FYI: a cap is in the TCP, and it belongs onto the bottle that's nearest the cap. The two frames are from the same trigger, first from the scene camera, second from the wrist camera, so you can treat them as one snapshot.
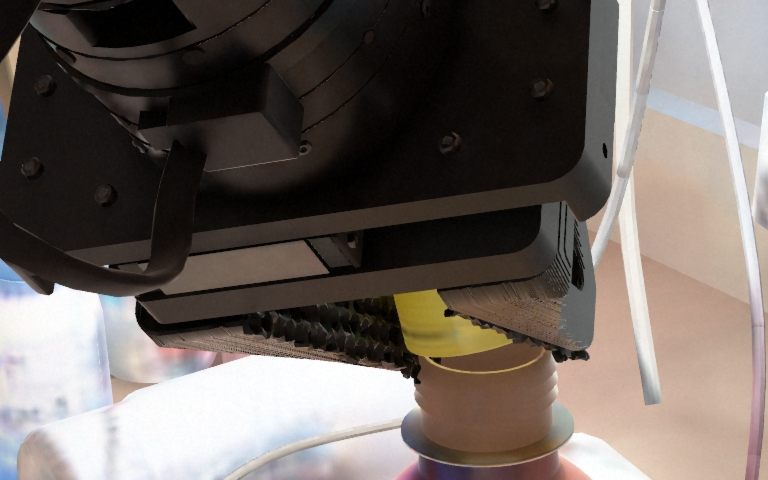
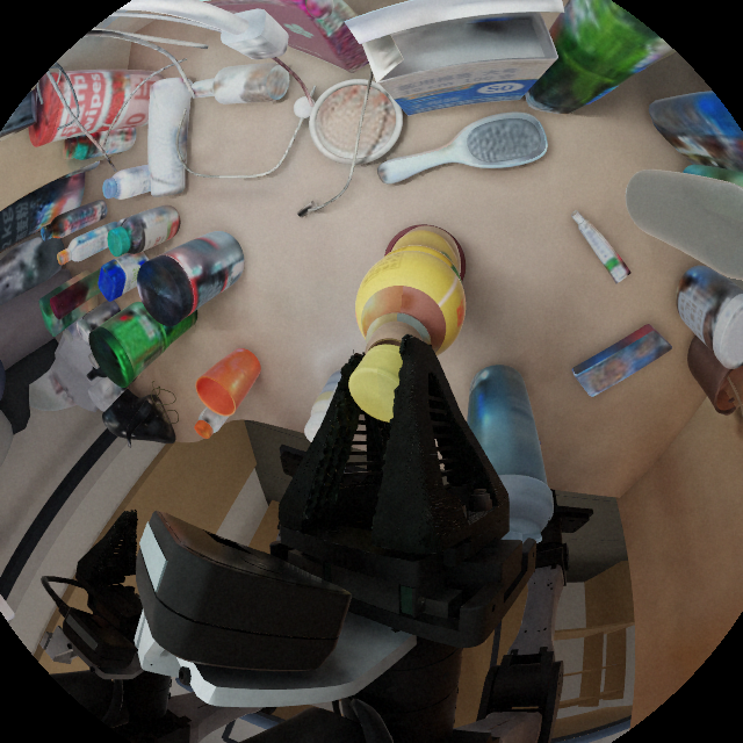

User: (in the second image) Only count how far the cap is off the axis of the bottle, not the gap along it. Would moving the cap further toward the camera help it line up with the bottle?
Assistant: Yes
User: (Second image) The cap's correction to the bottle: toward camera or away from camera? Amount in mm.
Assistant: Toward camera, 1 mm.
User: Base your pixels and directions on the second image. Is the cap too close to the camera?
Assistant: No.
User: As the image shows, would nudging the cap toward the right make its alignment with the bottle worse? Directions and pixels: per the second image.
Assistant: Yes
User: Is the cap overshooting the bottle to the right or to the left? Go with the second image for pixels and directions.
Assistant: right
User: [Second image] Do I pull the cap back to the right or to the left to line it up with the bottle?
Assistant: left
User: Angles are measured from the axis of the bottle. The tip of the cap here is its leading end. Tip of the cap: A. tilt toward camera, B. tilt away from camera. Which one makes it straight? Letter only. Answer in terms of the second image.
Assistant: B
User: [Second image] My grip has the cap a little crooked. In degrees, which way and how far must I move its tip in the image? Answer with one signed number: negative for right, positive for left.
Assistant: 11°
